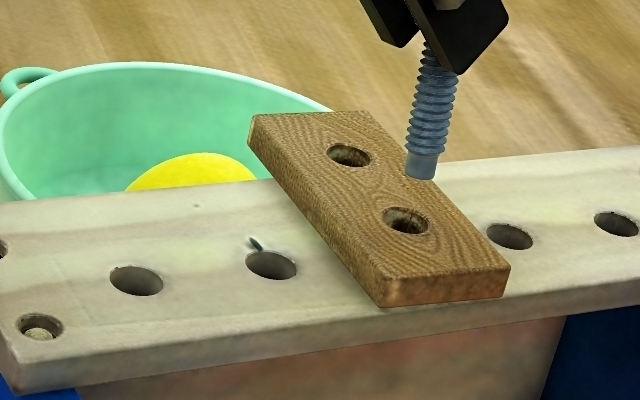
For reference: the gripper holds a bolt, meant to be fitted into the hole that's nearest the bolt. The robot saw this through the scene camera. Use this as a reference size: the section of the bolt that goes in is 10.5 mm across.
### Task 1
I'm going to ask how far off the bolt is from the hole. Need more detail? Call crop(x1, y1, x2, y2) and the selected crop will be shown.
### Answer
crop(280, 0, 550, 270)
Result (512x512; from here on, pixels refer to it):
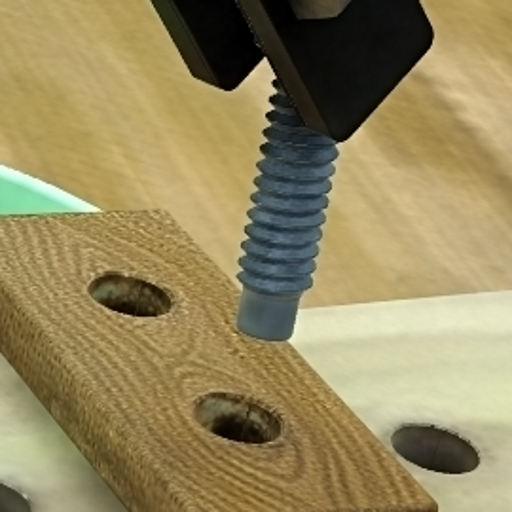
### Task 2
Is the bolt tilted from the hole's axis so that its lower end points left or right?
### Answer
Right
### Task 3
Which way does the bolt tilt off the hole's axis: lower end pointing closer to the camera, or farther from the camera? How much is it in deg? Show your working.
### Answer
Lower end at (263, 332)
30 mm back along its center line: (302, 134)
If it were straight, that would be at (312, 148)
The difference has a component of 14.4 px farther from the camera
At about 2.91 px/mm, that's 14.4 / 2.91 = 4.9 mm
Its back end leans asin(4.9 / 30) = 9° that way, so its lower end points closer to the camera
Final answer: Closer, 9 deg
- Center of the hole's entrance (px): (237, 417)
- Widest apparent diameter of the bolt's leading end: 58 px
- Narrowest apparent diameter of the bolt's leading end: 18 px
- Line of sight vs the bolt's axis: 72 deg
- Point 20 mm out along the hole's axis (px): (269, 299)
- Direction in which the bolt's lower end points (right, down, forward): [-0.17, 0.93, 0.33]
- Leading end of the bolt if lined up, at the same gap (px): (262, 326)
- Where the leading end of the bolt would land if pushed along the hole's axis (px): (239, 423)
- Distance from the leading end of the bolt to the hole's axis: 1.7 mm
